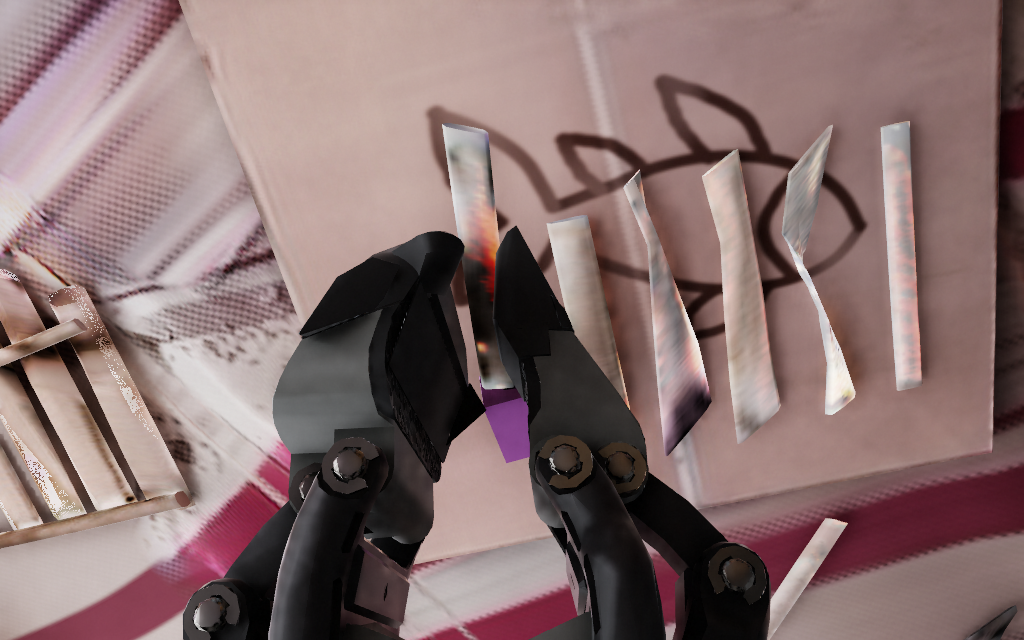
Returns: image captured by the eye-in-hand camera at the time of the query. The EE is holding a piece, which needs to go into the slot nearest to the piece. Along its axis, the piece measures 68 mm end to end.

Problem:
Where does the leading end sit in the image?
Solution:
(499, 386)

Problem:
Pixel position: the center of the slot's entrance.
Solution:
(516, 382)

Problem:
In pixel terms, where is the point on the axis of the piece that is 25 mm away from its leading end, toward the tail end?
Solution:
(489, 305)

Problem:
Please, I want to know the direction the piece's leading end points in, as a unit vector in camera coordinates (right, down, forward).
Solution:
[0.08, 0.80, 0.60]

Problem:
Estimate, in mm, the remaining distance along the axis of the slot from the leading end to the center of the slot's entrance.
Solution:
1.8 mm

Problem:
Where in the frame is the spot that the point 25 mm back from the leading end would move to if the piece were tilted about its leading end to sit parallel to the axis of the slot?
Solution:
(471, 314)

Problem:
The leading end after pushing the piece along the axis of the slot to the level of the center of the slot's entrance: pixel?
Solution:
(501, 391)

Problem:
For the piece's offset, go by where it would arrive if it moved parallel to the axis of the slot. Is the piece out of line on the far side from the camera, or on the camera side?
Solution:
On the camera side, 0.9 mm.

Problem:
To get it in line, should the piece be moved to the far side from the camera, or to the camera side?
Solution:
To the far side from the camera, 0.9 mm.

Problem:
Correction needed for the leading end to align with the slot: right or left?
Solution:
right

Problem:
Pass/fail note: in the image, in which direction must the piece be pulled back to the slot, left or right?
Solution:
Right

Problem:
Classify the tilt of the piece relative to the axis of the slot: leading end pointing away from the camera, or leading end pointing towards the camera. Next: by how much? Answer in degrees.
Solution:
3 deg towards

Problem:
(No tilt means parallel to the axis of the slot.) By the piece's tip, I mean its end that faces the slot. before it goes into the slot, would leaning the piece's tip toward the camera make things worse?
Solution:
yes

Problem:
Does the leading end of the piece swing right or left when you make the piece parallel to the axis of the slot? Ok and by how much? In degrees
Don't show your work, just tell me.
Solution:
10 deg right

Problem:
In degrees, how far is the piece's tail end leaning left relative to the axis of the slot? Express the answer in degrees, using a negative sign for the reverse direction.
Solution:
-10
